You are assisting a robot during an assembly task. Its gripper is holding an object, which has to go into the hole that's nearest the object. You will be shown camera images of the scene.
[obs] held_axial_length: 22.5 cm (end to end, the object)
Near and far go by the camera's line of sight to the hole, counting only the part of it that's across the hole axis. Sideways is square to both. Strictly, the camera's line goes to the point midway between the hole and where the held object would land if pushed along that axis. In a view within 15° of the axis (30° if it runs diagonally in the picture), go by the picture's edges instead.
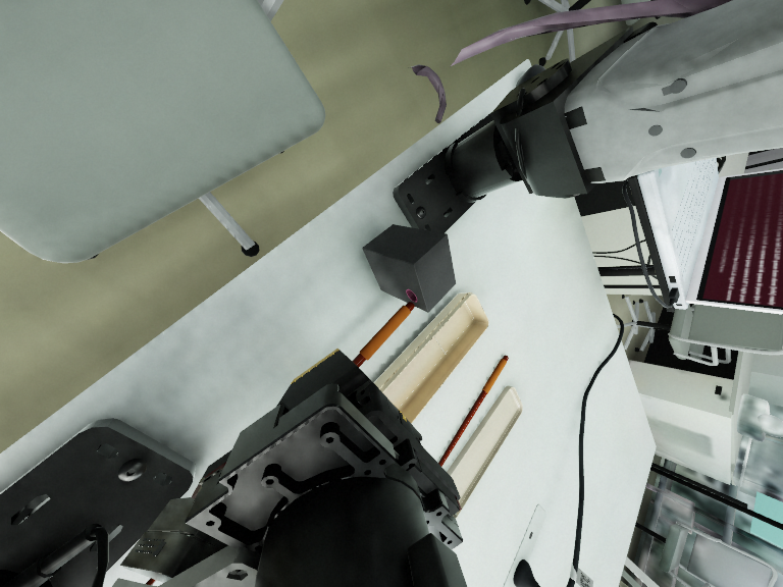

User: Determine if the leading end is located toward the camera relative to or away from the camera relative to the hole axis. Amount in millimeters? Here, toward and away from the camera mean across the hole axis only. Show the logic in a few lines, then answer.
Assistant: Leading end at (412, 303), hole at (411, 295)
Gap along the axis ≈ 1.1 mm
Pushed straight in, it lands at (413, 302)
Its miss has a component of 3.8 px away from the camera
Scale that way ≈ 0.51 px/mm
Offset = 3.8 / 0.51 = 7.5 mm
=> Away, 7.5 mm

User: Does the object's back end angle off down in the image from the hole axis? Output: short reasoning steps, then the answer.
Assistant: Leading end at (412, 303)
50 mm back along its center line: (371, 346)
If it were straight, that would be at (370, 345)
The difference has a component of 2.2 px down in the image
At about 1.3 px/mm, that's 2.2 / 1.3 = 1.7 mm
Its back end leans asin(1.7 / 50) = 2° that way, so its leading end points up in the image
=> Yes
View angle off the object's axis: 66 degrees
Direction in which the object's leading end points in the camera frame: [0.66, -0.65, 0.38]
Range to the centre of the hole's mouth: 20.1 cm
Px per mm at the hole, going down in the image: 1.2
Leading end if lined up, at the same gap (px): (410, 296)
